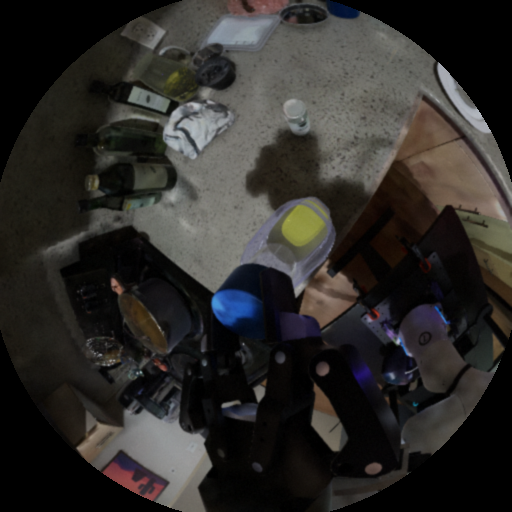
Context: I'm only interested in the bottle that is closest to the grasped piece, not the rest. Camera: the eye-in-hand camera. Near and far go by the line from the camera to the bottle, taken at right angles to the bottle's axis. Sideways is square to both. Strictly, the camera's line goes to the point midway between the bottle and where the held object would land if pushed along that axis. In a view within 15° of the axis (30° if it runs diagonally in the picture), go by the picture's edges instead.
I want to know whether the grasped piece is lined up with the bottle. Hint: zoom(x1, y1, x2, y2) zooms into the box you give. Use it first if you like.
zoom(210, 210, 330, 330)
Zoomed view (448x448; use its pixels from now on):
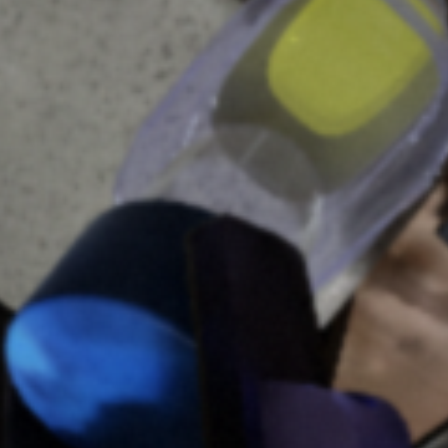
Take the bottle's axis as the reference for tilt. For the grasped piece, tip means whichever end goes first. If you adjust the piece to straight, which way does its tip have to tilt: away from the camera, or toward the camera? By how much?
Away from the camera, 10 degrees
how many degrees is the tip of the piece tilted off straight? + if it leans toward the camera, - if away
+10°
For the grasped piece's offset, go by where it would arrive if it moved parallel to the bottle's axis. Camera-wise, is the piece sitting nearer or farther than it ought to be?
farther
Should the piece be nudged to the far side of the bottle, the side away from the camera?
No
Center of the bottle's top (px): (217, 241)
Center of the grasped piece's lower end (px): (182, 295)
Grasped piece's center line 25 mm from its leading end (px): (127, 396)
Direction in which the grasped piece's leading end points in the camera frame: [0.35, -0.49, 0.80]
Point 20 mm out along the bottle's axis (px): (184, 287)
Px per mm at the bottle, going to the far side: 4.3
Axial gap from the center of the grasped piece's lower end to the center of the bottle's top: 19.0 mm
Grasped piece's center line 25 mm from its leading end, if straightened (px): (127, 374)
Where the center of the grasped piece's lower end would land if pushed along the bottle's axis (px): (213, 250)
